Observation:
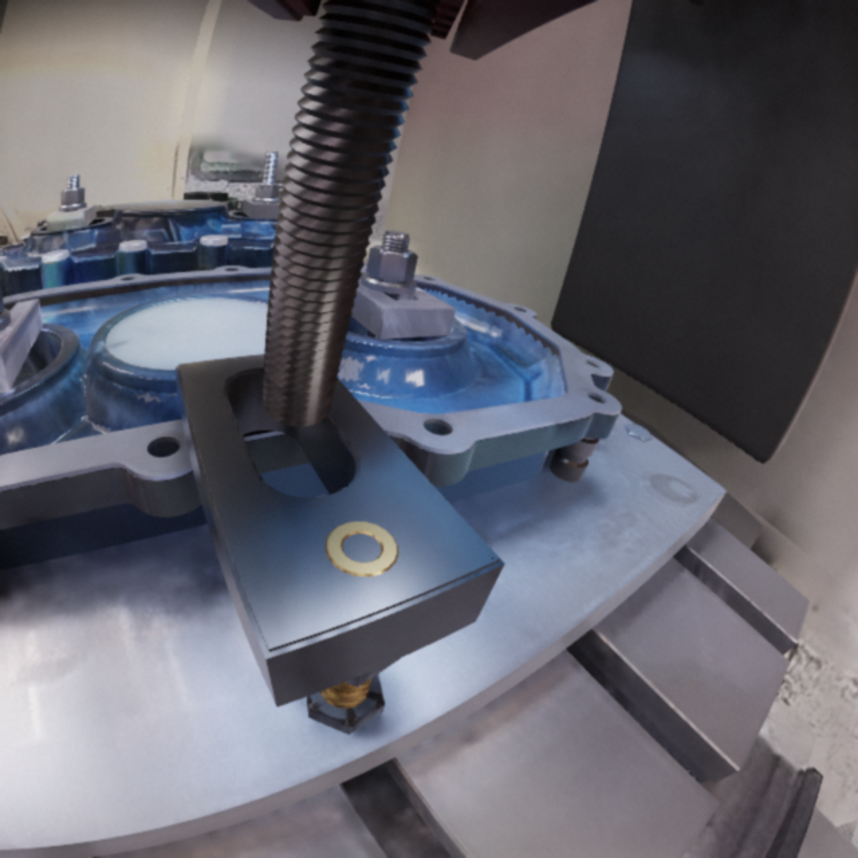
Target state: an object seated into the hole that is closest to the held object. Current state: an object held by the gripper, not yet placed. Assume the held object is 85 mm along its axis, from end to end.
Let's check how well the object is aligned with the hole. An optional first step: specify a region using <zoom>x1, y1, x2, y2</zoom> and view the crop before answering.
<zoom>130, 80, 590, 540</zoom>
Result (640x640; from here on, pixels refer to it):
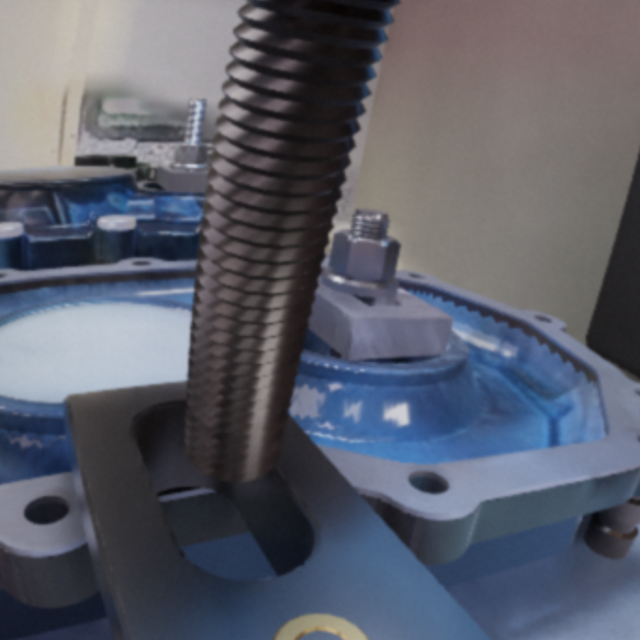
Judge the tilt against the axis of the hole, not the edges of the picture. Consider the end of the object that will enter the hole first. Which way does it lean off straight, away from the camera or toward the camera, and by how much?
Away from the camera, 17°
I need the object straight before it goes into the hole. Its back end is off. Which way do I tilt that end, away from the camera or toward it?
Away from the camera.
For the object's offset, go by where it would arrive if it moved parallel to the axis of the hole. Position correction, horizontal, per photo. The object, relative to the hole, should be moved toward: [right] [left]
Left
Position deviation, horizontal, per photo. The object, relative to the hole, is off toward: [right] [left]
Right
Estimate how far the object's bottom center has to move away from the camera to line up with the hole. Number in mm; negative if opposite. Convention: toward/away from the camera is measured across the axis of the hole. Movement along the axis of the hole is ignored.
-1.3
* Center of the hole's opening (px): (213, 473)
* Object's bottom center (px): (232, 444)
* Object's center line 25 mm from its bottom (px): (251, 306)
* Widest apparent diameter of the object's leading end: 96 px
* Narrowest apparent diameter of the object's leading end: 71 px
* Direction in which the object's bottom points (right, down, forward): [-0.30, 0.63, 0.72]
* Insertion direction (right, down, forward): [-0.19, 0.83, 0.52]
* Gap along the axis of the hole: 4.5 mm
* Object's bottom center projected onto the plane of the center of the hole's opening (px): (231, 469)
